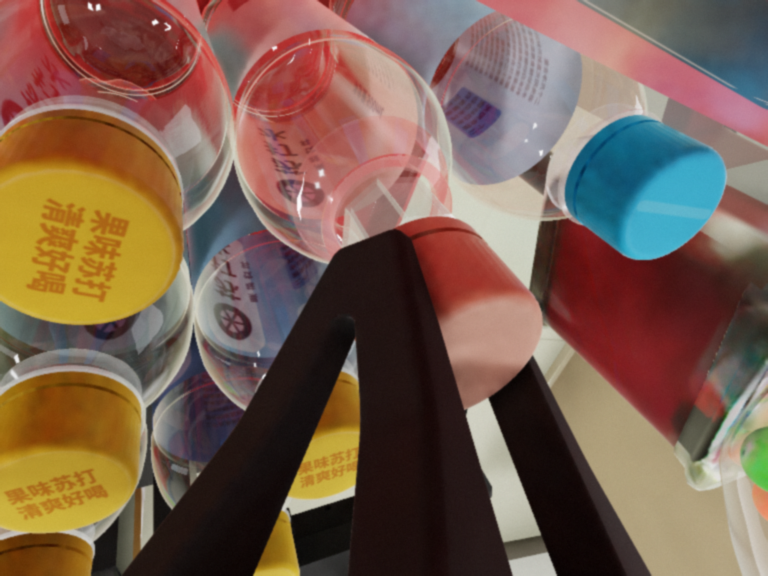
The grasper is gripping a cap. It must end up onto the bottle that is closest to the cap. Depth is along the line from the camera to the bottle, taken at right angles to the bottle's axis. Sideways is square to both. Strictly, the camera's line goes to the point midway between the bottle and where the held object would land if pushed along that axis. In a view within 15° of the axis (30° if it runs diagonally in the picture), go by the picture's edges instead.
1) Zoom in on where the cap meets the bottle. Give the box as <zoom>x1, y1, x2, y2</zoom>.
<zoom>210, 130, 490, 410</zoom>
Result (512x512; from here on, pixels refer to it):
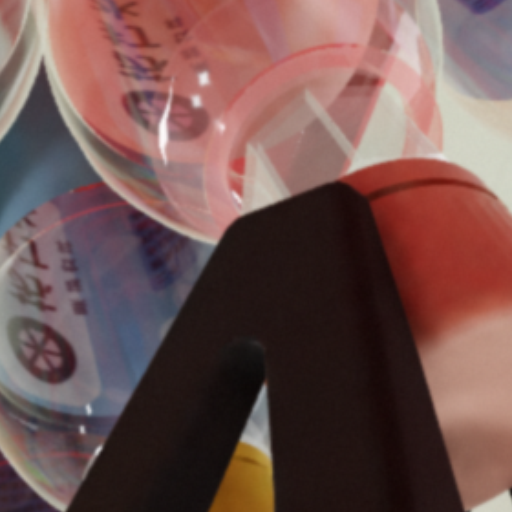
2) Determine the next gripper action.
Tilt the cap's tail end 4.8° toward the camera, pivoting on its leading end. Shift the cap 3 mm right and 4 mm away from the camera. Then push it straight on.
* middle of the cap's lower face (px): [375, 282]
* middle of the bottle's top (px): [384, 246]
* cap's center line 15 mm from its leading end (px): [445, 383]
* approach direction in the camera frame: [-0.33, -0.58, 0.74]
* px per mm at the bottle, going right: 9.0
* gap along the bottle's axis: 8 mm
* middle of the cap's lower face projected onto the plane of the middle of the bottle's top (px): [347, 240]
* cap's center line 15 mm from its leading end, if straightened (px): [438, 378]
